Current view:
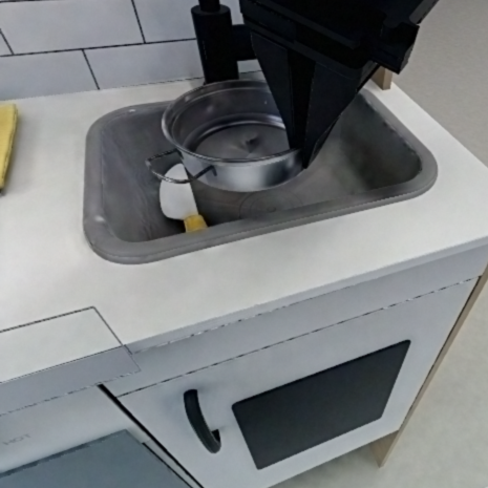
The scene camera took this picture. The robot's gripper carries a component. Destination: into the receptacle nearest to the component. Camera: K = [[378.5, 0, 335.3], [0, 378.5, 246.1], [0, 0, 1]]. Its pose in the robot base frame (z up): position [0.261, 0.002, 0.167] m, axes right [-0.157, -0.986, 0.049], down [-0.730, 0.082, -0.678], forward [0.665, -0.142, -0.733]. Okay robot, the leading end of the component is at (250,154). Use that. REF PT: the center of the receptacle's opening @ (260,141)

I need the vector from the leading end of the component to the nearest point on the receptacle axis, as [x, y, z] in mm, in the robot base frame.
[33.7, -6.7, 0.0]
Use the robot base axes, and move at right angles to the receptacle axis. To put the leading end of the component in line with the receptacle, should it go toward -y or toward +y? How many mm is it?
-y, 7 mm
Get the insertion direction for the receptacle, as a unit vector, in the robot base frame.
[0.00, 0.00, -1.00]
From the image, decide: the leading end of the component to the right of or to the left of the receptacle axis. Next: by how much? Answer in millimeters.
Left, 8 mm
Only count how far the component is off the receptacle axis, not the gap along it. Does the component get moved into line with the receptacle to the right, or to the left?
right
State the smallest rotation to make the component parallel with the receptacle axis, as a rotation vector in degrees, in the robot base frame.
[0, 1, 0]
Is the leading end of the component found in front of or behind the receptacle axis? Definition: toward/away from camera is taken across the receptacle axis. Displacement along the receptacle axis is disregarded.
In front
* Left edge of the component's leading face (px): (187,159)
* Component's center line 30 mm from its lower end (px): (244,114)
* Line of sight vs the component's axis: 56 deg
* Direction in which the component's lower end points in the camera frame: [-0.05, 0.67, 0.74]
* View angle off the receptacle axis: 58 deg
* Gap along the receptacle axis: 11 mm
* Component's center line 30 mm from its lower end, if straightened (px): (244,113)
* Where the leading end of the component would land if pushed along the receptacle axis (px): (251,167)
